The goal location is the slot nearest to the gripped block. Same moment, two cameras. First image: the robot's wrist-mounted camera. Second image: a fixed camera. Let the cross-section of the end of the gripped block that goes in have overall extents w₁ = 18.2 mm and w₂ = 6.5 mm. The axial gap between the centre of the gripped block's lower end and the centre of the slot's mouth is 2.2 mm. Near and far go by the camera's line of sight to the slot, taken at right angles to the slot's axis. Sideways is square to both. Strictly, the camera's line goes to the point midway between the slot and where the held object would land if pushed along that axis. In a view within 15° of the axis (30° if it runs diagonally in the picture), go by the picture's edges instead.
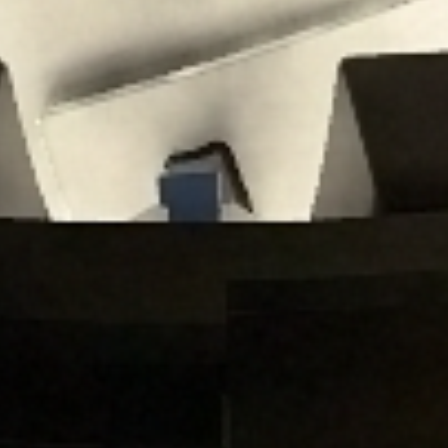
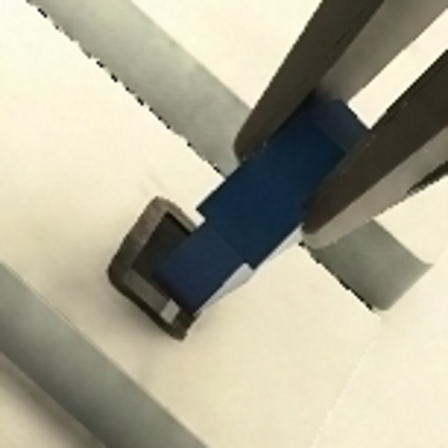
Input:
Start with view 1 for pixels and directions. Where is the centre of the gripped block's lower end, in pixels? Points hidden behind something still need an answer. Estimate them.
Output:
(195, 211)
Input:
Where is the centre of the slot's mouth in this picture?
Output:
(215, 208)
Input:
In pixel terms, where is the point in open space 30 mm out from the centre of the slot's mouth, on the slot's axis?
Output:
(215, 264)
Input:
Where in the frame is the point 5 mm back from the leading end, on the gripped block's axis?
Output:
(195, 221)
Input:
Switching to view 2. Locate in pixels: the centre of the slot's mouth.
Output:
(168, 267)
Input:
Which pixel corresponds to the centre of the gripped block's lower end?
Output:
(199, 278)
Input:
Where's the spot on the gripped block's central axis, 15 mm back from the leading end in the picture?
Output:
(285, 190)
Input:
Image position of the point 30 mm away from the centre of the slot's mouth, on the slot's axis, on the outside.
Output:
(337, 97)
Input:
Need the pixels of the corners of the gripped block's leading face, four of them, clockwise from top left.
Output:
(149, 276), (208, 239), (248, 281), (189, 318)
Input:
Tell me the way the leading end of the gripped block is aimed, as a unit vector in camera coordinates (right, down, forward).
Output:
[-0.61, 0.66, 0.44]
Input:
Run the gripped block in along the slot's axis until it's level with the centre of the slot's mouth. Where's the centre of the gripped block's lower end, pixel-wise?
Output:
(187, 290)
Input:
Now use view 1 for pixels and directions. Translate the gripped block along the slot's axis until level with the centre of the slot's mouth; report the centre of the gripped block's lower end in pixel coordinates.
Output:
(195, 207)
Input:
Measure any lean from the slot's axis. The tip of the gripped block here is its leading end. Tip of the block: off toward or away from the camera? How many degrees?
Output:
Toward, 4°
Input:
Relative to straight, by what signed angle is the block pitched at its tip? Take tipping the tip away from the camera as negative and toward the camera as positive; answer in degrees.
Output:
+4°
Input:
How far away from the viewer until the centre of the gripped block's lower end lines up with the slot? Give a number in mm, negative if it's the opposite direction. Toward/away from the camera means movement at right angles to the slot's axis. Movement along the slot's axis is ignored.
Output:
0
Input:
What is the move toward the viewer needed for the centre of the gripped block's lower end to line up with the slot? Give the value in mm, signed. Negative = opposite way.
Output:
0
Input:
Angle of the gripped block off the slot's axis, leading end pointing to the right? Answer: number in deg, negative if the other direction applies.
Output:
-2
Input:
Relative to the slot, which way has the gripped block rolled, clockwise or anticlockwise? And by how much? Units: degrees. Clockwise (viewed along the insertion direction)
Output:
Clockwise, 12°
